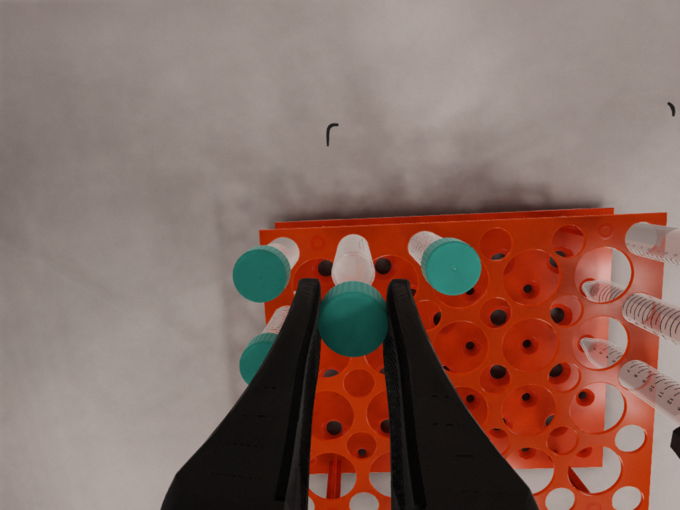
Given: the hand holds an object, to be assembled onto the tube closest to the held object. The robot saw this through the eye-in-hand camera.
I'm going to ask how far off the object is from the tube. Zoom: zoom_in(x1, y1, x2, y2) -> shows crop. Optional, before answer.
zoom_in(290, 230, 430, 370)
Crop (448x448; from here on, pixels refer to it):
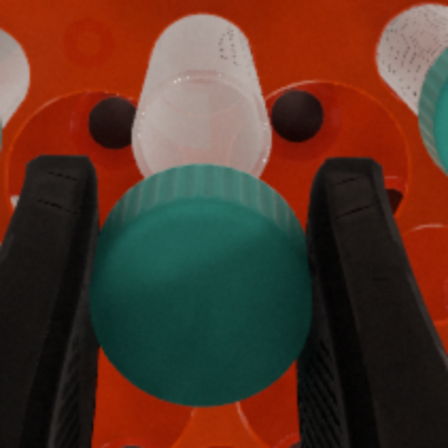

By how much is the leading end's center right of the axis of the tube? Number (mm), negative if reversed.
0

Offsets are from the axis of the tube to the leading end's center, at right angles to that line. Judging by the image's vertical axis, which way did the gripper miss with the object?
Down

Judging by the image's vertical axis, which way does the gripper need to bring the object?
Up

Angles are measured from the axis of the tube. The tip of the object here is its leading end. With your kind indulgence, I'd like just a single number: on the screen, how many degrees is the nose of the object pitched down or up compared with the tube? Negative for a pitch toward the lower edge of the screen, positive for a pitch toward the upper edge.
+5°

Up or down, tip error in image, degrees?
Up 5°
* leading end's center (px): (202, 265)
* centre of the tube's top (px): (201, 138)
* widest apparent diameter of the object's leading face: 216 px
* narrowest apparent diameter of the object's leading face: 201 px
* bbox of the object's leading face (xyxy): [94, 161, 310, 364]
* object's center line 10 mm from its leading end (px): (201, 304)
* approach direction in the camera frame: [0.03, -0.15, 0.99]
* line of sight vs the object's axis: 21 degrees
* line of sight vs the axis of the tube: 11 degrees
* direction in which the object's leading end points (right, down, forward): [0.04, -0.24, 0.97]

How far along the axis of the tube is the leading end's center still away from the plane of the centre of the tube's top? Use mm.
Unclear when looking along the axis: about 21 to 39 mm. A look from the side would settle it.
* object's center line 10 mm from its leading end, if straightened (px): (202, 295)
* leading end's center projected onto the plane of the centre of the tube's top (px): (201, 197)
